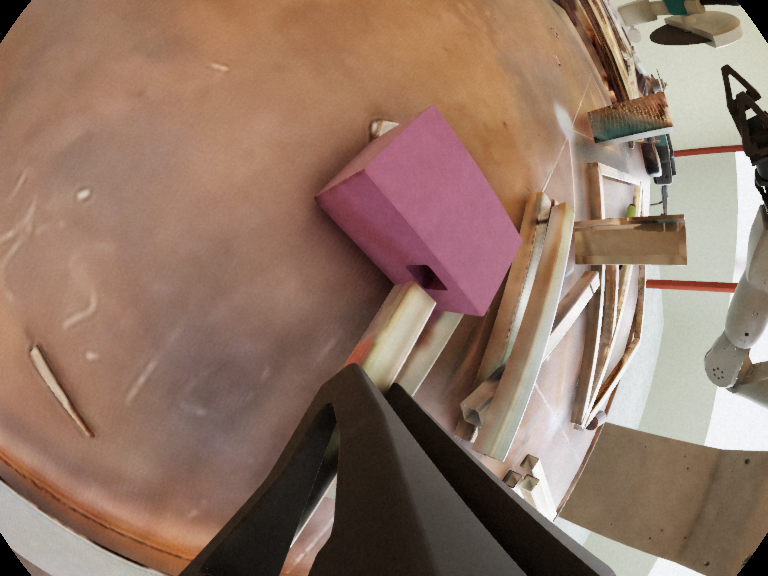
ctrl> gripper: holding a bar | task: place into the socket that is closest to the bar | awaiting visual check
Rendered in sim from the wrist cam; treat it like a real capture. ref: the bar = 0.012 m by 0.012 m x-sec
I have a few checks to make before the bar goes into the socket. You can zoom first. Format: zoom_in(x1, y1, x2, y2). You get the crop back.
zoom_in(300, 230, 490, 420)
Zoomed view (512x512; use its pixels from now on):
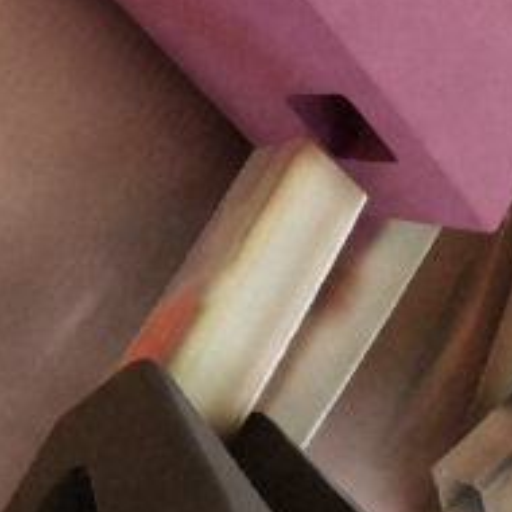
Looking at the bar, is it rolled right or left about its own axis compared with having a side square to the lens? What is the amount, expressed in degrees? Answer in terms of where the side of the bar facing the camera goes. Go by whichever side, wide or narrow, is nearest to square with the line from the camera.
right, 28°
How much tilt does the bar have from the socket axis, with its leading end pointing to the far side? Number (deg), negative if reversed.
7
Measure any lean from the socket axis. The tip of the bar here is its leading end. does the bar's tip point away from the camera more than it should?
yes
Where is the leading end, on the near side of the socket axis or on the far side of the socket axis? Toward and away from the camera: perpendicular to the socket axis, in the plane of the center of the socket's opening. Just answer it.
far side
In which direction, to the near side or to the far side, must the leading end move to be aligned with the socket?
near side
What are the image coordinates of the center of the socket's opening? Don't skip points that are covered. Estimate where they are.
(339, 128)
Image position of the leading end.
(309, 174)
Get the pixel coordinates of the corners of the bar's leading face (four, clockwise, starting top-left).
(250, 150), (306, 136), (370, 199), (311, 208)
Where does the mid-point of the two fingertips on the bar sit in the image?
(166, 420)
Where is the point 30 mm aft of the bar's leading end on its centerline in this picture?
(189, 379)
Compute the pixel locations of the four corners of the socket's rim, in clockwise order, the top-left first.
(279, 95), (344, 93), (401, 163), (335, 158)
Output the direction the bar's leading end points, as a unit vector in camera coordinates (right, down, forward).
[0.49, -0.76, 0.43]
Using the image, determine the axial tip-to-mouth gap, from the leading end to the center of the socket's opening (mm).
6.4 mm
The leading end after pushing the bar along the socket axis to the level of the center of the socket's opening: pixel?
(335, 136)
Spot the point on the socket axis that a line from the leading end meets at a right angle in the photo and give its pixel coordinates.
(313, 167)
